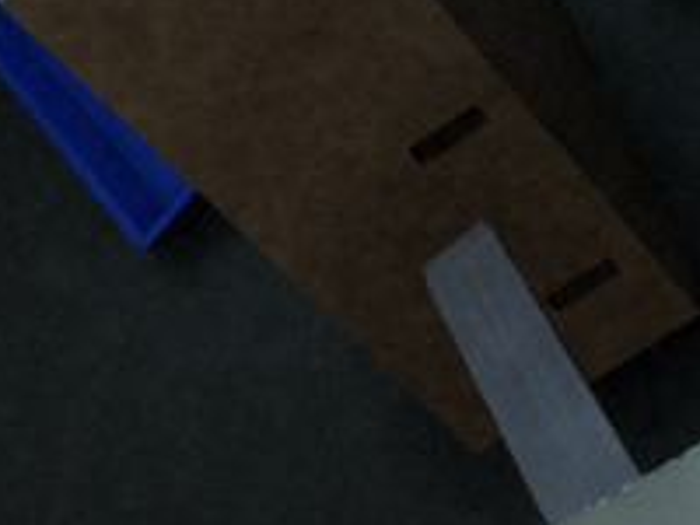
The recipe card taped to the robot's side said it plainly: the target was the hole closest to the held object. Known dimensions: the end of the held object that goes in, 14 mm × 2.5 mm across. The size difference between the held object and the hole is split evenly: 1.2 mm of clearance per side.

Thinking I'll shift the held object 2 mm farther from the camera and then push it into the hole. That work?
No. Swing the held object's tail end 15 degrees left, pivoting on its leading end. Then make that move, and push it straight in.

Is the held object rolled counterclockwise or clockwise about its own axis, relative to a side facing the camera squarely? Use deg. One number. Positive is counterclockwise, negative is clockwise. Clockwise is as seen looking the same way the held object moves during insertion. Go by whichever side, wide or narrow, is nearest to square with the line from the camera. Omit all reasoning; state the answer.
14
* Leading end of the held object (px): (454, 244)
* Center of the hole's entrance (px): (448, 135)
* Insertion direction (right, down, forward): [-0.15, -0.50, 0.85]
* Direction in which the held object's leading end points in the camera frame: [-0.40, -0.46, 0.79]
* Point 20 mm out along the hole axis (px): (452, 191)
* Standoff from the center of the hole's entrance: 40 mm
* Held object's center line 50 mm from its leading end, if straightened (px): (467, 453)
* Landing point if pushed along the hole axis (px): (446, 125)
